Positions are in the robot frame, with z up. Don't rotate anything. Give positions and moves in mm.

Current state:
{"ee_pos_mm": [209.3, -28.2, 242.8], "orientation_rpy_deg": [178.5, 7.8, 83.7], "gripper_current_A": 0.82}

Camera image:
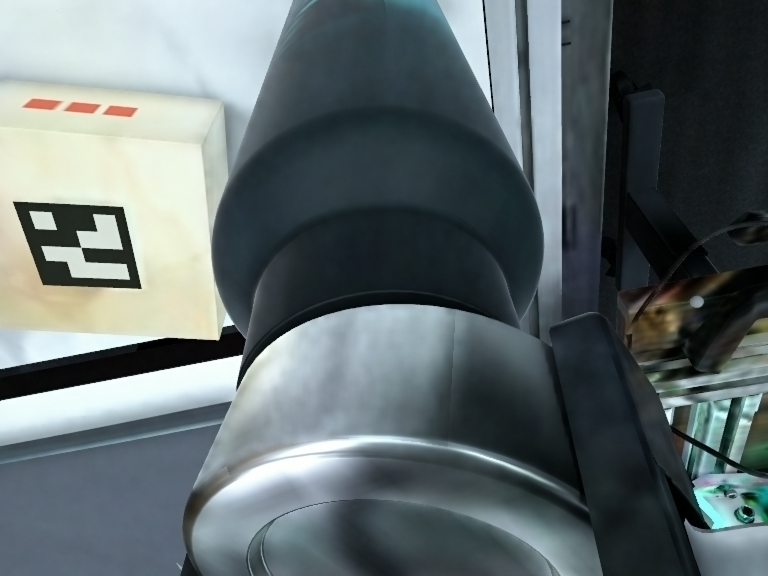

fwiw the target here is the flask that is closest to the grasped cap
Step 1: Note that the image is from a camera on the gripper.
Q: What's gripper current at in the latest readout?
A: 0.82 A

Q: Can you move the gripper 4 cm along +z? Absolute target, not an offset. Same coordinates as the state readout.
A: [209.3, -28.2, 282.8]

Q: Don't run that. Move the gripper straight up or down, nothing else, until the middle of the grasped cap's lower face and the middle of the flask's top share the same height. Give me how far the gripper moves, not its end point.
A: [0.0, 0.0, -7.5]
